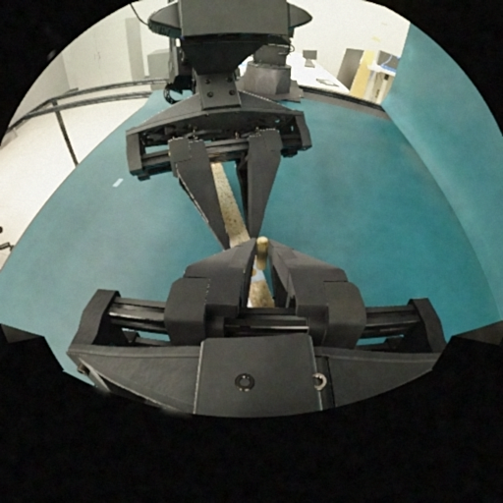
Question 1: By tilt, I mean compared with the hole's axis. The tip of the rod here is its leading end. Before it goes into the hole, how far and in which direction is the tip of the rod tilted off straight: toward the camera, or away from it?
15.3° toward the camera

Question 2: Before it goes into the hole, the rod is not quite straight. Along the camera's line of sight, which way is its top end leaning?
Away from the camera

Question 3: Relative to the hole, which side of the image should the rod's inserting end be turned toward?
Left

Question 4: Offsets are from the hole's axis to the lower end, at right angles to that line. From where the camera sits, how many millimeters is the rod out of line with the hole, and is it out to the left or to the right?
6.5 mm, to the right

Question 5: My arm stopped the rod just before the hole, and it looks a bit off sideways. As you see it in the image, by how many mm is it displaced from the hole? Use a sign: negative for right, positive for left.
-6.5 mm
